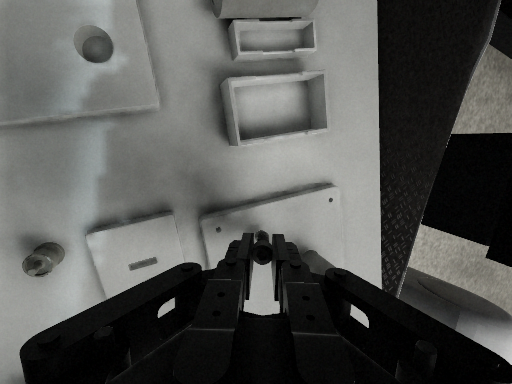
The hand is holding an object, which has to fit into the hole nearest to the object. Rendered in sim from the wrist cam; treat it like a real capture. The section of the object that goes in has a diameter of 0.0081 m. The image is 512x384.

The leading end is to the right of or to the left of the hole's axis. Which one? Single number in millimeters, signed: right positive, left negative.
0
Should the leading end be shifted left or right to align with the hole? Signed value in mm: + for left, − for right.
0
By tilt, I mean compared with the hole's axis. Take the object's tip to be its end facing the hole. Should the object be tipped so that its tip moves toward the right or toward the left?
Its tip should move toward the left.
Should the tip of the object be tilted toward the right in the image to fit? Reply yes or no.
no
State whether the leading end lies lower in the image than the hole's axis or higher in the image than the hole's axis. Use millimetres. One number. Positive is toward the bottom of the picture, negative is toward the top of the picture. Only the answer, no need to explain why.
-2
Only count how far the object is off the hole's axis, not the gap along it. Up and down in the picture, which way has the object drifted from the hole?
Up
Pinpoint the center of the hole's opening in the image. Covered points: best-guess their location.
(260, 236)
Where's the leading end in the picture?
(263, 237)
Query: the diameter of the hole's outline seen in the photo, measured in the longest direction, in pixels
12 px
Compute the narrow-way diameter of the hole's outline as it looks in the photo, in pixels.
11 px
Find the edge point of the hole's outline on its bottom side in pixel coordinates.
(260, 242)
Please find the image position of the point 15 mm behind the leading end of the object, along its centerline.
(263, 245)
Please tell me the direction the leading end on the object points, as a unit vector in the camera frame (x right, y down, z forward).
[0.05, -0.20, 0.98]
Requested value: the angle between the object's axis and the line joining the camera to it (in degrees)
22 deg
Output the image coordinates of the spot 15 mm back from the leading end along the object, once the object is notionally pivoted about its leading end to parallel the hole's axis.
(271, 245)
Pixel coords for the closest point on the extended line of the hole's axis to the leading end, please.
(263, 239)
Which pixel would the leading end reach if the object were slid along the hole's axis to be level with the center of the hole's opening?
(260, 233)
